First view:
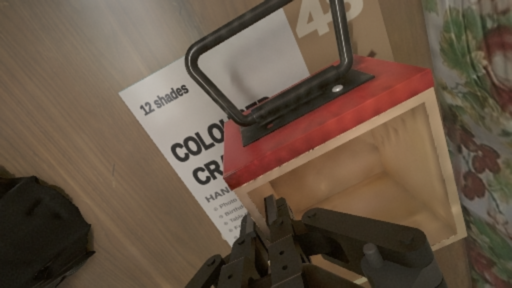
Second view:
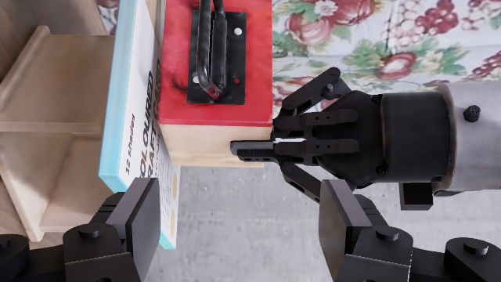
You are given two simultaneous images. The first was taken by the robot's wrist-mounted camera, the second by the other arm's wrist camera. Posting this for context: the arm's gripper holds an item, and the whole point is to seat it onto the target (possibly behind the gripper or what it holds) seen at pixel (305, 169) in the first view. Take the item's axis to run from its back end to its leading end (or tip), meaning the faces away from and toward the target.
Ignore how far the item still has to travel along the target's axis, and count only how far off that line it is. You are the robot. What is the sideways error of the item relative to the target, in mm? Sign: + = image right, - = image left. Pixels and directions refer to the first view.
+4 mm

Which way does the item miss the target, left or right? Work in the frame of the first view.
right

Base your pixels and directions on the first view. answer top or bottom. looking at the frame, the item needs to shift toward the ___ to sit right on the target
bottom

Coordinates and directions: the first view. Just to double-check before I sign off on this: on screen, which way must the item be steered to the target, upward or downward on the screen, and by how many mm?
Downward, 25 mm

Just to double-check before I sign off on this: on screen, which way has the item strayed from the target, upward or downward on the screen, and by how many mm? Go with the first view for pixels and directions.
Upward, 25 mm
